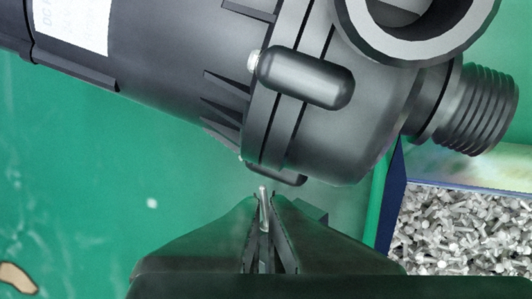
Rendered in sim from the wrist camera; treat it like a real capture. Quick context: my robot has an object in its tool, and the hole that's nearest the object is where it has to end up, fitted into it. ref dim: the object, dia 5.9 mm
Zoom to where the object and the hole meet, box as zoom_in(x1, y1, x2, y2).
zoom_in(220, 160, 320, 260)
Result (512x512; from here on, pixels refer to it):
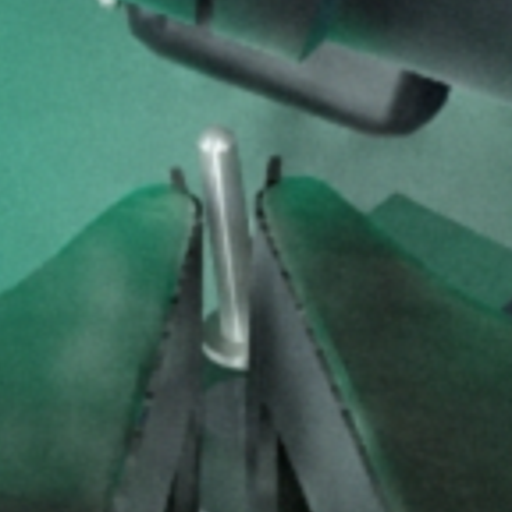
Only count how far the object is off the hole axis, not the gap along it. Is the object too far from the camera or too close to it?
Too far from the camera, by 2 mm.
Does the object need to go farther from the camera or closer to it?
Closer to the camera, by 2 mm.
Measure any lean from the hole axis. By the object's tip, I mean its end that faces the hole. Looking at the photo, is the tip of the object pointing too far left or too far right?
It's pointing too far right.
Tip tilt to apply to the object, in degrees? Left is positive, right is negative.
+3°
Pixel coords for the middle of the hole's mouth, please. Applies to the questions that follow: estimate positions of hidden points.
(245, 408)
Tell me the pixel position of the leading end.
(246, 352)
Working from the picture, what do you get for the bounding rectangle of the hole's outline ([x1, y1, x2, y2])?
[197, 376, 293, 441]
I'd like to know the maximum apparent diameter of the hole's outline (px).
97 px
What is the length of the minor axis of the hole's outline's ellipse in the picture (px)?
66 px
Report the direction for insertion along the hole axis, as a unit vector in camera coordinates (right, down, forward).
[0.05, 0.86, 0.51]
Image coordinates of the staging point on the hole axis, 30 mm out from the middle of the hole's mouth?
(224, 53)
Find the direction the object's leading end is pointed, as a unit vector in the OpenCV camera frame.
[0.11, 0.84, 0.53]
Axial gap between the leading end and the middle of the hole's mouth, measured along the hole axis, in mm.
4 mm
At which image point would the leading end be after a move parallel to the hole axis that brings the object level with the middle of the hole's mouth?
(249, 392)
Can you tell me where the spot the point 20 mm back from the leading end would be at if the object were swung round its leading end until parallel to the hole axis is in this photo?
(232, 119)
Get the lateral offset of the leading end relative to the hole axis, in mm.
2 mm
